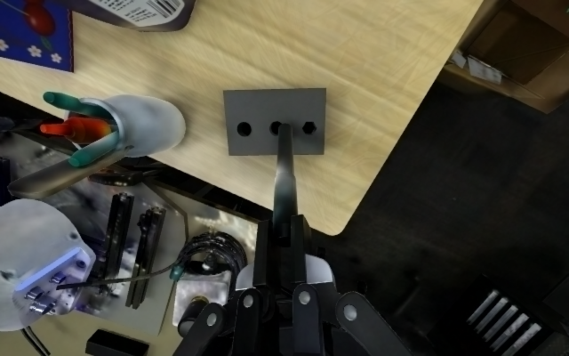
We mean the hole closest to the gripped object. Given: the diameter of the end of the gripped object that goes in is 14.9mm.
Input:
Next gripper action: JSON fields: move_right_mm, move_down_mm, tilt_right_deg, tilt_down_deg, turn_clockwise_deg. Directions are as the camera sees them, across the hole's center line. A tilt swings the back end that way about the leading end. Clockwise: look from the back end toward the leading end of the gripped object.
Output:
{"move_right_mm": -9.9, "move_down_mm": 0.0, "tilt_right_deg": -2, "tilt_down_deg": -27, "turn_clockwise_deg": 0}
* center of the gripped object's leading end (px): [285, 129]
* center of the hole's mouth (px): [276, 128]
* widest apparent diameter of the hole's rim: 15 px
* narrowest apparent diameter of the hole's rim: 15 px
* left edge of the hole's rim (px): [269, 128]
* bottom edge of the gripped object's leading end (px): [285, 135]
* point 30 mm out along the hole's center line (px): [274, 130]
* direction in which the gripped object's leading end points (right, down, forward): [0.00, -0.68, 0.74]
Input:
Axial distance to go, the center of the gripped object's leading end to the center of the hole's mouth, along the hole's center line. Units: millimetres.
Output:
Can't tell exactly from nearly end-on: about 0 to 16 mm. A side view would help.
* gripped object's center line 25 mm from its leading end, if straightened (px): [284, 130]
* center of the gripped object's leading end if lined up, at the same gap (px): [276, 129]
